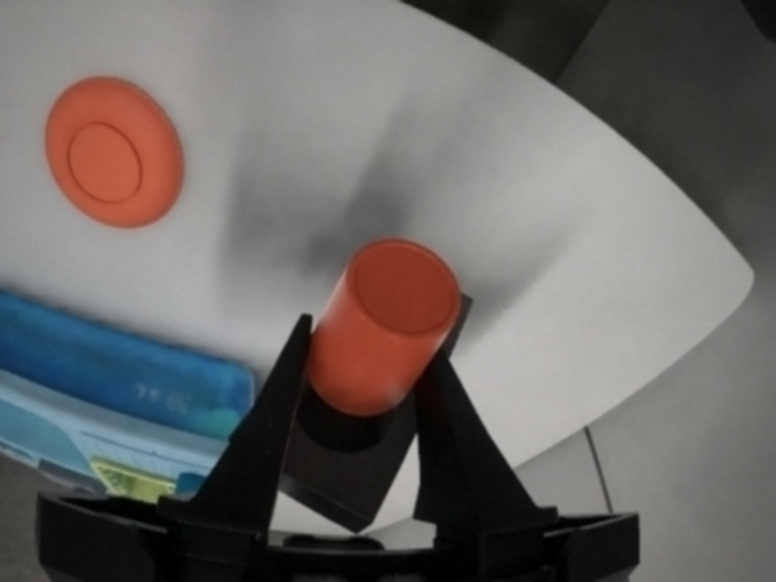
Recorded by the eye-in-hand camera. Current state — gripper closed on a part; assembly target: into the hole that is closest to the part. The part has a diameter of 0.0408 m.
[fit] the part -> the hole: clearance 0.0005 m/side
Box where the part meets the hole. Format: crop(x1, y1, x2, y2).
crop(100, 140, 510, 550)
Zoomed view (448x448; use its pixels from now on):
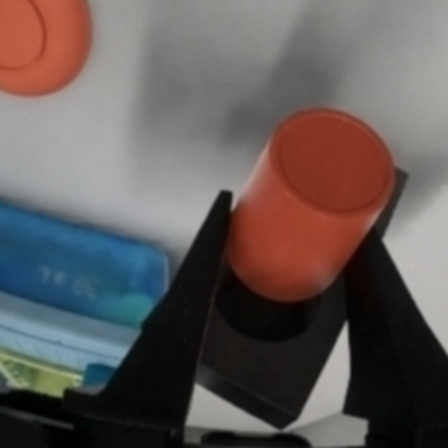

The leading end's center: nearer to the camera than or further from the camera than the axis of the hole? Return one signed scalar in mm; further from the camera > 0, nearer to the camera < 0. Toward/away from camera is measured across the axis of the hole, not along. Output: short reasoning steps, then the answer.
Leading end at (285, 243), hole at (267, 290)
Gap along the axis ≈ 27.1 mm
Pushed straight in, it lands at (271, 280)
Its miss has a component of 10.7 px further from the camera
Scale that way ≈ 2.24 px/mm
Offset = 10.7 / 2.24 = 4.8 mm
Answer: 4.8

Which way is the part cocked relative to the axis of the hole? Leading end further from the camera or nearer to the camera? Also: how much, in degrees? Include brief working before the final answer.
Leading end at (285, 243)
50 mm back along its center line: (331, 165)
If it were straight, that would be at (328, 133)
The difference has a component of 25.6 px nearer to the camera
At about 2.66 px/mm, that's 25.6 / 2.66 = 9.6 mm
Its rear end leans asin(9.6 / 50) = 11° that way, so its leading end points further from the camera
Answer: Further, 11°

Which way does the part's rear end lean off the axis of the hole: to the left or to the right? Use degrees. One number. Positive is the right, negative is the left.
4

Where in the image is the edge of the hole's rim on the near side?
(249, 337)

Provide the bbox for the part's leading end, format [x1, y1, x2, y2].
[224, 190, 343, 301]

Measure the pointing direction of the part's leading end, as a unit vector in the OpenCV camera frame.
[-0.27, 0.52, 0.81]

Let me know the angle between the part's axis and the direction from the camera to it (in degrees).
25°
